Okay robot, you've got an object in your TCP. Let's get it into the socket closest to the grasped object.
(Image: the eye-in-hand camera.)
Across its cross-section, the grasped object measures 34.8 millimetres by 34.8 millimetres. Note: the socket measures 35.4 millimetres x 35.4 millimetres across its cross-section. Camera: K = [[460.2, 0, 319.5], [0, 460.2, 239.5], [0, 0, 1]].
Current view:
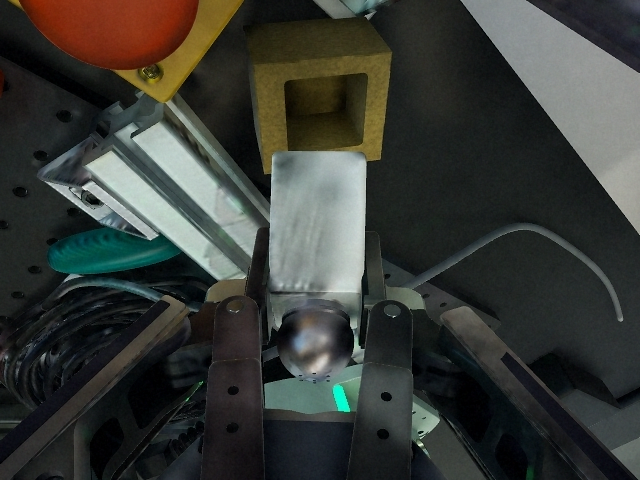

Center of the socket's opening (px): (326, 115)
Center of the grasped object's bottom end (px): (319, 180)
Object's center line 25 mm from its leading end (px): (318, 232)
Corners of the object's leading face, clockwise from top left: (272, 149), (366, 150), (360, 207), (279, 206)
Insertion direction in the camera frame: [-0.21, -0.70, 0.69]
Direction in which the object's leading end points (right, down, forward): [0.02, -0.83, 0.55]
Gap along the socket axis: 33 mm
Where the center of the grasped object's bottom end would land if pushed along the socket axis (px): (304, 136)
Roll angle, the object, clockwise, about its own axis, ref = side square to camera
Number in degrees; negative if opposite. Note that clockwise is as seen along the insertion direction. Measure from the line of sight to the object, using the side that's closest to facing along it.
-1.5
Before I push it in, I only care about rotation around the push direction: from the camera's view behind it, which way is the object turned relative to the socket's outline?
Counterclockwise
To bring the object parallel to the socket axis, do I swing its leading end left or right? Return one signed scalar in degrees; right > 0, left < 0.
-15.8
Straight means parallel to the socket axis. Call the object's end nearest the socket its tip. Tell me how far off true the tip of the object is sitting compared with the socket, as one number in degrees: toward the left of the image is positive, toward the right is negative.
-15.8°
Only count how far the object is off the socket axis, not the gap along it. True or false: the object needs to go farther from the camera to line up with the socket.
False
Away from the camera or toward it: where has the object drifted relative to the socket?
Away from it
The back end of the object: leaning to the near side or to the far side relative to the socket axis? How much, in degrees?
7.0° to the far side
